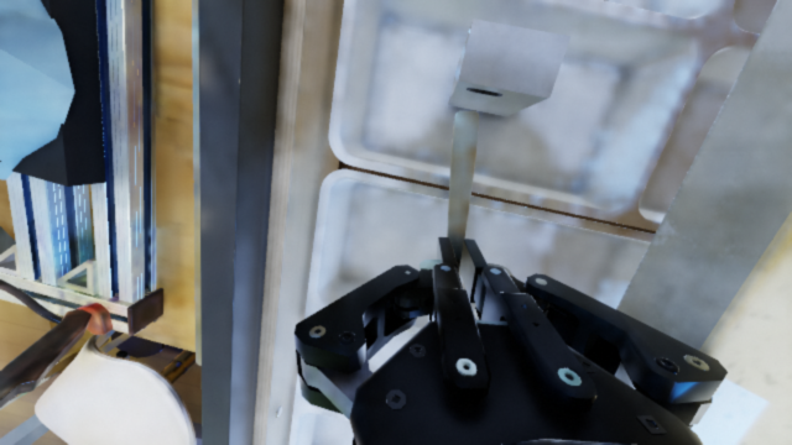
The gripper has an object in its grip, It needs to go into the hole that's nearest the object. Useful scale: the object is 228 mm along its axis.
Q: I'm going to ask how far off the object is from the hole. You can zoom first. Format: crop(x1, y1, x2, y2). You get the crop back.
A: crop(390, 60, 530, 200)
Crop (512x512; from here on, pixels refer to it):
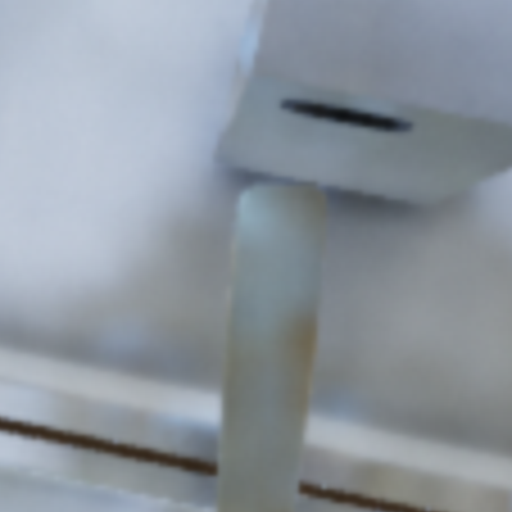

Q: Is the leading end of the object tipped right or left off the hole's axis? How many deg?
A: left, 9.8°

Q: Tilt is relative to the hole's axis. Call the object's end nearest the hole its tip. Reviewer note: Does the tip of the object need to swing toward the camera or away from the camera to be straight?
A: The tip needs to swing 6.6° toward the camera.

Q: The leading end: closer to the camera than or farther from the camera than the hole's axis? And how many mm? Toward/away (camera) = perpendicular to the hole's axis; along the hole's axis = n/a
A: Hard to tell from this view: probably between 9 mm closer and 3 mm farther. I'd look again from closer, or from another side.
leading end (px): (284, 186)
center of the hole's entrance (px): (346, 116)
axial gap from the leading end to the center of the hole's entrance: 13 mm
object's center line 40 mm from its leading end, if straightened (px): (220, 430)
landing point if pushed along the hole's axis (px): (306, 100)
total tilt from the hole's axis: 11.8°
